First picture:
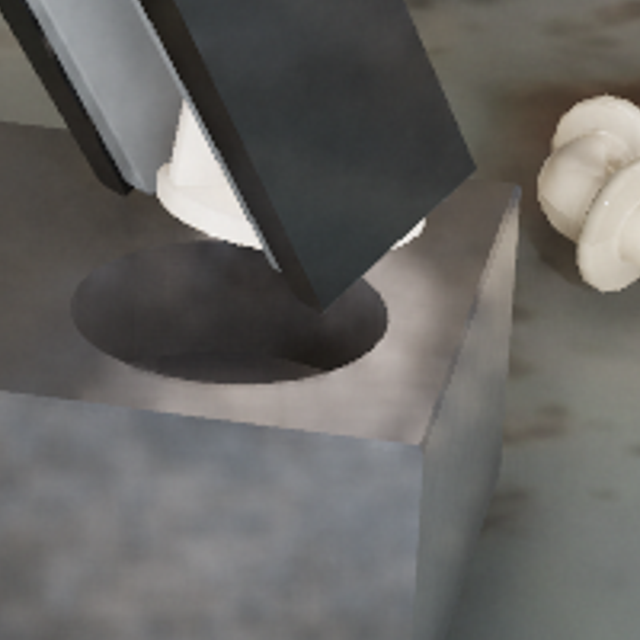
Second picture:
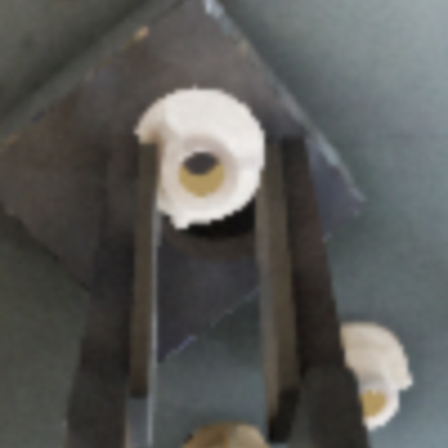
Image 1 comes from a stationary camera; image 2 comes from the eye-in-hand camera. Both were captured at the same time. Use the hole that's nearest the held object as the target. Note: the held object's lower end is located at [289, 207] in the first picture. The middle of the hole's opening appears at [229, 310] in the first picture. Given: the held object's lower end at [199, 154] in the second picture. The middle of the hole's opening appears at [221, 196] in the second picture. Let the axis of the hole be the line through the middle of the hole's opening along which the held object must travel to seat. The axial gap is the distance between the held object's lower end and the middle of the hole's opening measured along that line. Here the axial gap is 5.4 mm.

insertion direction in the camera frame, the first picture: [-0.04, 0.88, 0.47]
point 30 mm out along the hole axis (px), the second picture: [232, 261]
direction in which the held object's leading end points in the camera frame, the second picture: [-0.14, -0.25, 0.96]
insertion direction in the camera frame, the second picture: [-0.15, -0.38, 0.91]
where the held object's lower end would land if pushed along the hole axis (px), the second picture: [198, 145]
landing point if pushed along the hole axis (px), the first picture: [286, 262]
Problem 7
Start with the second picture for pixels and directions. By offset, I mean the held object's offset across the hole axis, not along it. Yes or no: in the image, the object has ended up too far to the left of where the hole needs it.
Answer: Yes
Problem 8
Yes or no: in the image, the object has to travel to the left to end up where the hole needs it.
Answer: No
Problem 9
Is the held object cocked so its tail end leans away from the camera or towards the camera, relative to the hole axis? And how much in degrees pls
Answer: 7° towards
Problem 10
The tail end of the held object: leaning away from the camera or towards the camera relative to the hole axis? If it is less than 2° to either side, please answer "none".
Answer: towards
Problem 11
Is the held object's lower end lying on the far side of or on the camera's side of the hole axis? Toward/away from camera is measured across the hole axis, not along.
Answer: camera's side
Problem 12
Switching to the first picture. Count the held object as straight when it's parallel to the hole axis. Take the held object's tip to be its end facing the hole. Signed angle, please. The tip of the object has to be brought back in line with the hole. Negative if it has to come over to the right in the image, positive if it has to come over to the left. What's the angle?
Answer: -5°
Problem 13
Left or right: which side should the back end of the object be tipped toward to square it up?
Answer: Left
